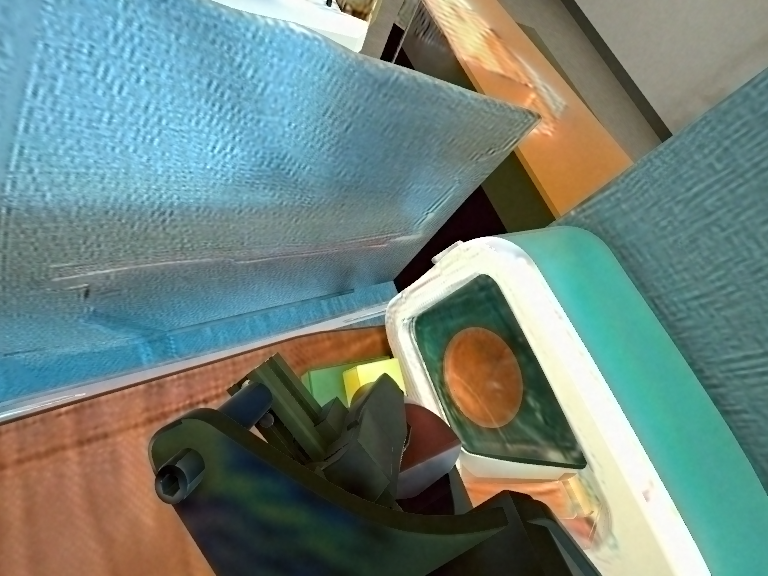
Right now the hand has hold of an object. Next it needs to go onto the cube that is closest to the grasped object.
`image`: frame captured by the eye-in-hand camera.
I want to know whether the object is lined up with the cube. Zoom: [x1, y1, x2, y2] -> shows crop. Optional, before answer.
[280, 256, 600, 576]
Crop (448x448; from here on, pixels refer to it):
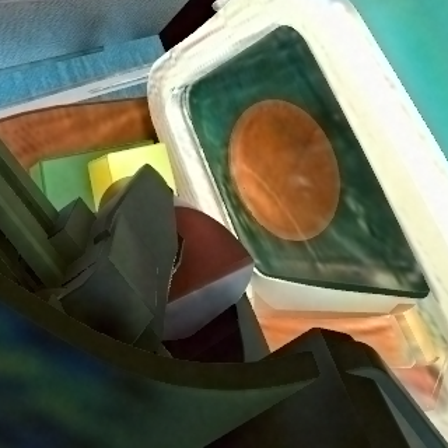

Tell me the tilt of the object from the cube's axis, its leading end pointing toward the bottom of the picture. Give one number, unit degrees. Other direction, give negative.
-10.3

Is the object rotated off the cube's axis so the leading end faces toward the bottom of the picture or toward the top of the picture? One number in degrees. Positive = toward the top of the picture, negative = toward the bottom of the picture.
+10.3

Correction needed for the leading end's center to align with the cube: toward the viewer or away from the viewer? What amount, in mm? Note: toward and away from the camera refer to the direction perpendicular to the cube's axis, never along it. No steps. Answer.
Away, 12.7 mm

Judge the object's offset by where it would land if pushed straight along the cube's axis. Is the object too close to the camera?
Yes.

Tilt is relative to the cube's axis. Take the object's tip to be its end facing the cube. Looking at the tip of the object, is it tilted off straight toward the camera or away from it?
Away

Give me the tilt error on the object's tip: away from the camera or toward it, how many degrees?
Away from the camera, 13.8°

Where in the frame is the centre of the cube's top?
(144, 181)

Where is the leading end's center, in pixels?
(132, 212)

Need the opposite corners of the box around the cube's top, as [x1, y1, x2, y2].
[106, 141, 182, 228]

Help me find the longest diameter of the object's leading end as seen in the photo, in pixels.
75 px

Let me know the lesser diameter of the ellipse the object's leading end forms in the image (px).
69 px

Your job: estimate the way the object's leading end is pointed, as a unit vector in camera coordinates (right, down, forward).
[-0.20, 0.19, 0.96]

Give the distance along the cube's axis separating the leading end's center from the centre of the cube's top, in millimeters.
13.2 mm

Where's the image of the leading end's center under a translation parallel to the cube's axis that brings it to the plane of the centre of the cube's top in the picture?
(120, 213)

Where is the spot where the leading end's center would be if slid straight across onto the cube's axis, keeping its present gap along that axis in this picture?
(157, 179)

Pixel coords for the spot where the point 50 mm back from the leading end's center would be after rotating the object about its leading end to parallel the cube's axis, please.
(199, 207)

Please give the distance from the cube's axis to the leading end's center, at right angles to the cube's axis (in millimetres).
16.6 mm
